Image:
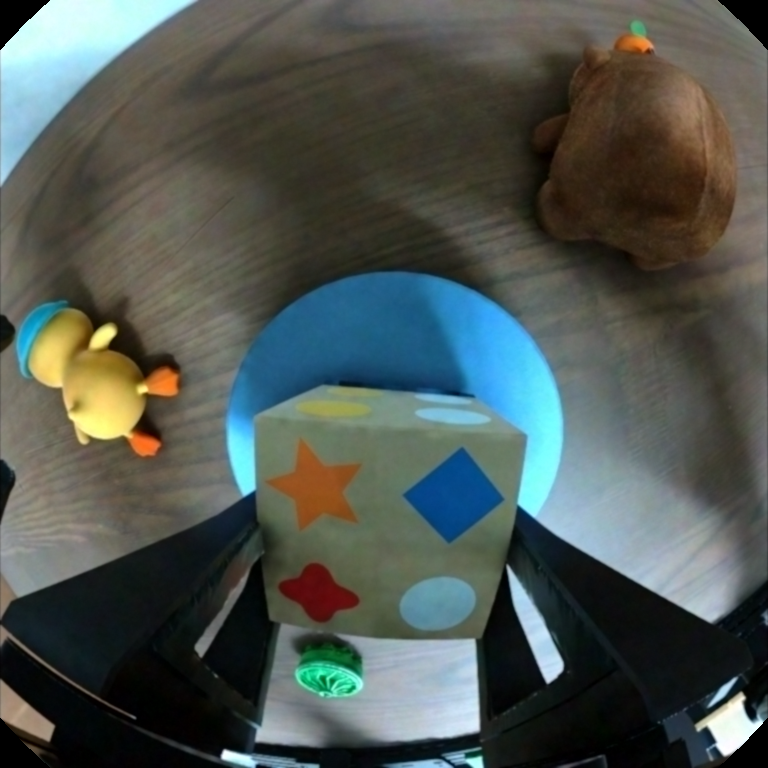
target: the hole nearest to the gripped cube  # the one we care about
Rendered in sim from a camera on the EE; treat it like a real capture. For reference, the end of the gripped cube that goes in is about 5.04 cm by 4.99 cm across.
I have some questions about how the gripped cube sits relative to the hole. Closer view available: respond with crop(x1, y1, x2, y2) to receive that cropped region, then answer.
crop(260, 340, 590, 670)
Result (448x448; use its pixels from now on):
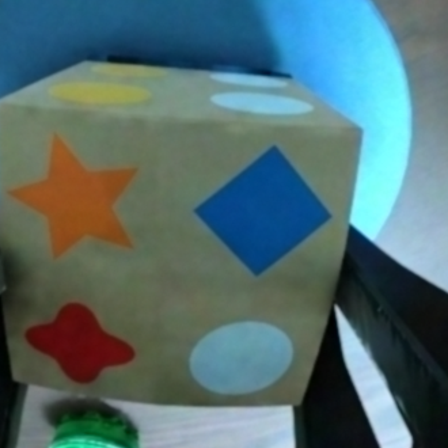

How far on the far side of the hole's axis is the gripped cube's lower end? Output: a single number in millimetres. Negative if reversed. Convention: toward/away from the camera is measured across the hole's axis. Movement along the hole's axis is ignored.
-0.6

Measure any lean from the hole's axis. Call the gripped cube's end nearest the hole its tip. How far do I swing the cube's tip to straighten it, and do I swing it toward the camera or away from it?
6°, toward the camera

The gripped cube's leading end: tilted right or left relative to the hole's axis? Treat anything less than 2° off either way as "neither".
neither

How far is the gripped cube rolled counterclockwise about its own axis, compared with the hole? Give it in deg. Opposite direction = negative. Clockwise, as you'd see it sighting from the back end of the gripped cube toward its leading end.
1
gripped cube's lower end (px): [178, 171]
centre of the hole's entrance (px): [180, 161]
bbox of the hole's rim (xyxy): [78, 50, 296, 251]
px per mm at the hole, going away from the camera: 3.6
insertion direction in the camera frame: [0.05, -0.21, 0.98]

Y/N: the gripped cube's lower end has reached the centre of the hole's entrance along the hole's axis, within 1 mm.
no
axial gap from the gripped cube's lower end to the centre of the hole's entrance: 7.1 mm
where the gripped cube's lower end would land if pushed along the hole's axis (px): [179, 158]
